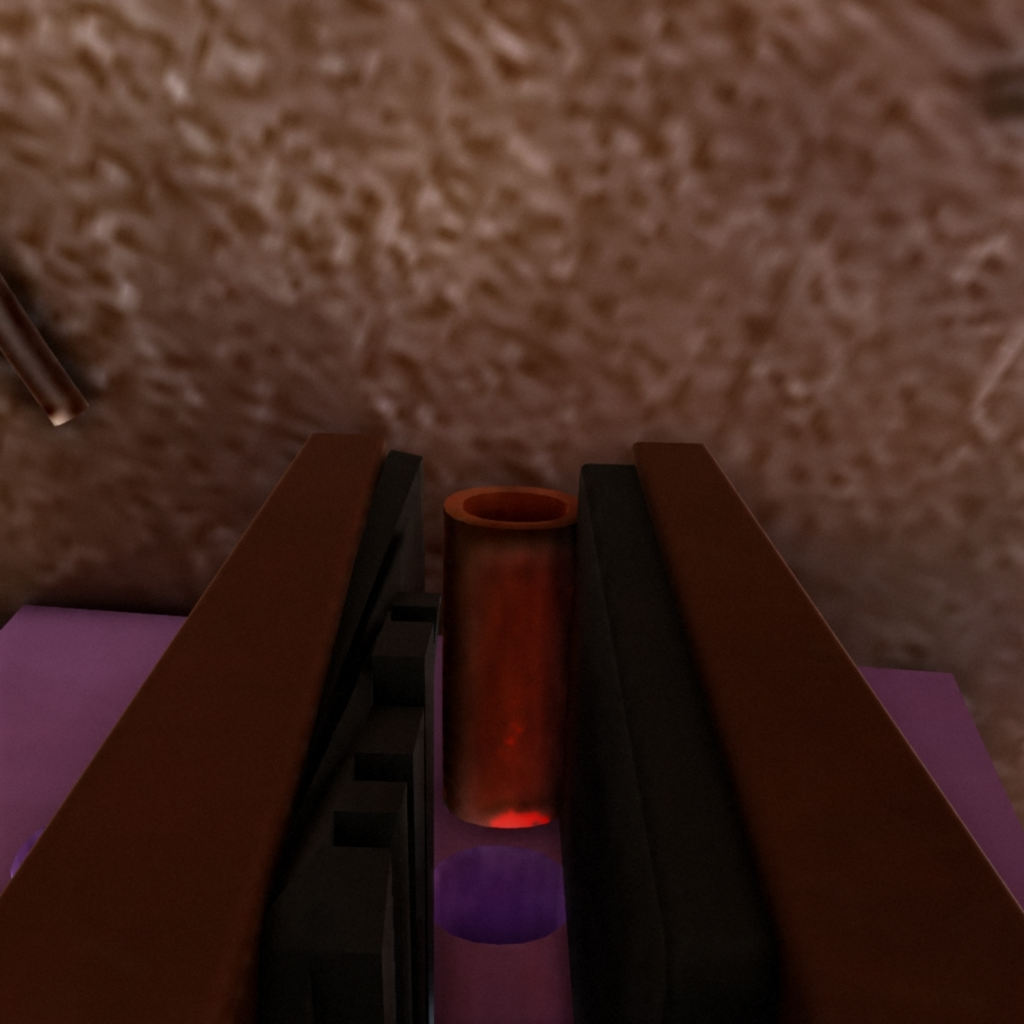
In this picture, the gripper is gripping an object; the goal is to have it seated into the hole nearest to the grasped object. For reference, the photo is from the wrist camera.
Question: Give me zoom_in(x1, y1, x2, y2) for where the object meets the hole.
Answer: zoom_in(230, 394, 860, 1024)
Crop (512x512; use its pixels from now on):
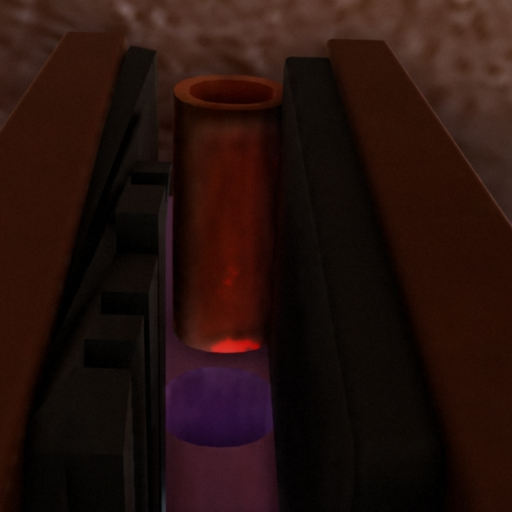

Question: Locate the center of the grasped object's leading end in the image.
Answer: (224, 325)

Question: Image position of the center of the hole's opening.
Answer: (218, 405)

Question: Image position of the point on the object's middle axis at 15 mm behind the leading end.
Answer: (229, 160)

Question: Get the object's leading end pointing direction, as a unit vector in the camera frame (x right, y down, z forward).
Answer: [-0.03, 0.93, 0.37]

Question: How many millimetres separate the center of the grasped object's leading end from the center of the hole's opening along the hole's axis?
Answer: 9.3 mm

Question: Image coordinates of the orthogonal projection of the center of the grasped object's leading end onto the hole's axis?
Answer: (221, 324)

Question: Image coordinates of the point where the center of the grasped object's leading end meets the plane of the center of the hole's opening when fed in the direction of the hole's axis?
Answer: (222, 405)

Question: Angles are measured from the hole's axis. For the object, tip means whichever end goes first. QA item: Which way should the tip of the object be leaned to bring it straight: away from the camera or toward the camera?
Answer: The tip should be leaned 7° away from the camera.

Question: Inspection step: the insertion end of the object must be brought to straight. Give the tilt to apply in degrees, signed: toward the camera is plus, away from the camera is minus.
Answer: -7°

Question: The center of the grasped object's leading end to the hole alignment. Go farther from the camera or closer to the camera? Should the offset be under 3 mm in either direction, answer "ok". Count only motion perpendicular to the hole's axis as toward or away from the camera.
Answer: ok

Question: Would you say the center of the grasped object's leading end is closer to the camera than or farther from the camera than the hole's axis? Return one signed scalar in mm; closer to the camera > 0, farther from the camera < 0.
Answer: 0.1

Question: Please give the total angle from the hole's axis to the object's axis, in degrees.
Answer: 7
